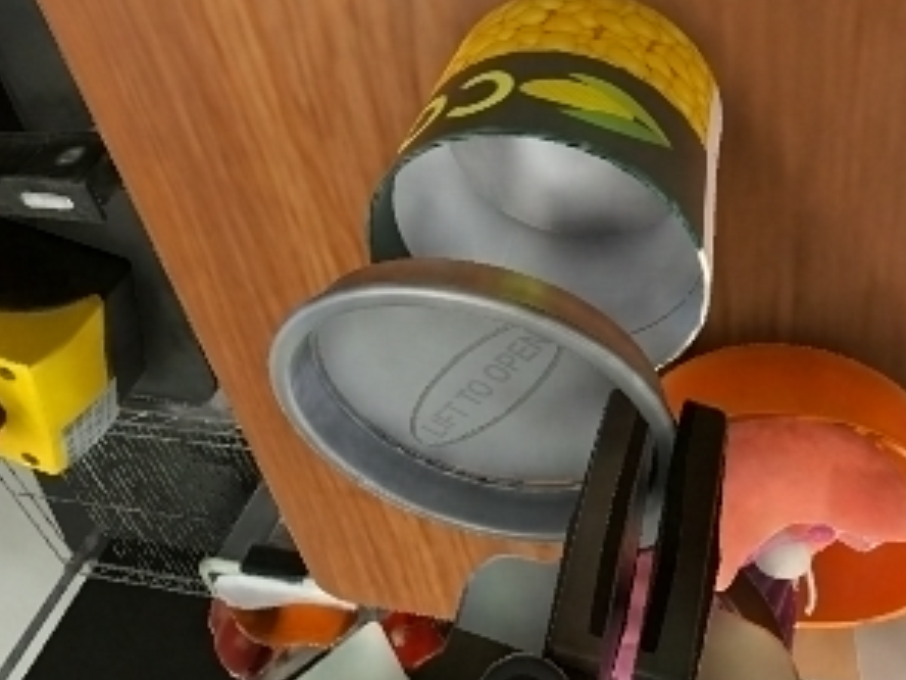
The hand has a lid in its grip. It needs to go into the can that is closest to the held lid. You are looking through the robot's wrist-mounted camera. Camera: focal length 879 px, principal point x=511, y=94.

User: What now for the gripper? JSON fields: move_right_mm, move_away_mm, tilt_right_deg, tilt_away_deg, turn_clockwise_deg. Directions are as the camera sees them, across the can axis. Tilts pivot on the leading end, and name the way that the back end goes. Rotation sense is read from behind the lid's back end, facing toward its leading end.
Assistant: {"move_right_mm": 2.5, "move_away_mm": -1.1, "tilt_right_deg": -1, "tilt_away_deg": -6, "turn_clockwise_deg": 0}
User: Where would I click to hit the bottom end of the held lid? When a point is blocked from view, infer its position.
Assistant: x=482, y=379
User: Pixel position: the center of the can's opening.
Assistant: x=530, y=272
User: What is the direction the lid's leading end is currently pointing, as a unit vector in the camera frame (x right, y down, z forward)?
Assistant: [0.23, -0.62, 0.75]
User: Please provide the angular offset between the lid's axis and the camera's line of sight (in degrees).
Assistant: 59 deg
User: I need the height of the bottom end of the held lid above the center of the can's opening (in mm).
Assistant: 24.8 mm
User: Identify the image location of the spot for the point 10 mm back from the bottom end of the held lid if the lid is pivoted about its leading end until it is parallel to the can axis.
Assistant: x=465, y=431
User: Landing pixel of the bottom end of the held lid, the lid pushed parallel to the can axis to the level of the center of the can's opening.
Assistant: x=516, y=272
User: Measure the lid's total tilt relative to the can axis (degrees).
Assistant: 6 deg
